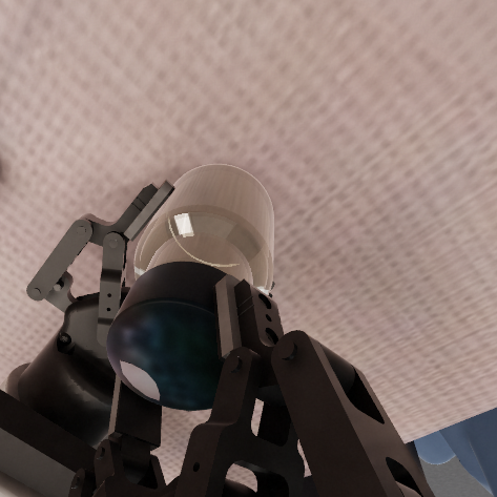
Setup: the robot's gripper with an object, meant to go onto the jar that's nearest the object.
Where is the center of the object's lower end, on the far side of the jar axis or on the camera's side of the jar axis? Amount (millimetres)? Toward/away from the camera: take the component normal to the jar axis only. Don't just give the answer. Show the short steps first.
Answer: Leading end at [189, 320], jar at [191, 310]
Gap along the axis ≈ 10.7 mm
Pushed straight on, it lands at [193, 306]
Its miss has a component of 4.2 px towards the camera
Scale that way ≈ 1.72 px/mm
Offset = 4.2 / 1.72 = 2.4 mm
Answer: camera's side, 2.4 mm
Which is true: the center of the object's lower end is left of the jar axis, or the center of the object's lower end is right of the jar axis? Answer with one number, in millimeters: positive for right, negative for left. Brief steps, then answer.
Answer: Leading end at [189, 320], jar at [191, 310]
Gap along the axis ≈ 10.7 mm
Pushed straight on, it lands at [193, 306]
Its miss has a component of 1.0 px right
Scale that way ≈ 2.11 px/mm
Offset = 1.0 / 2.11 = 0.5 mm
Answer: +0.5
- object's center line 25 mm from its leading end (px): [178, 357]
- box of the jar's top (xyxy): [135, 257, 250, 354]
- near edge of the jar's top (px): [205, 259]
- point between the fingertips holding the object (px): [184, 338]
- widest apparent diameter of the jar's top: 116 px
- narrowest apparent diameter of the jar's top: 94 px
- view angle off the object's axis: 38°
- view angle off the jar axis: 36°
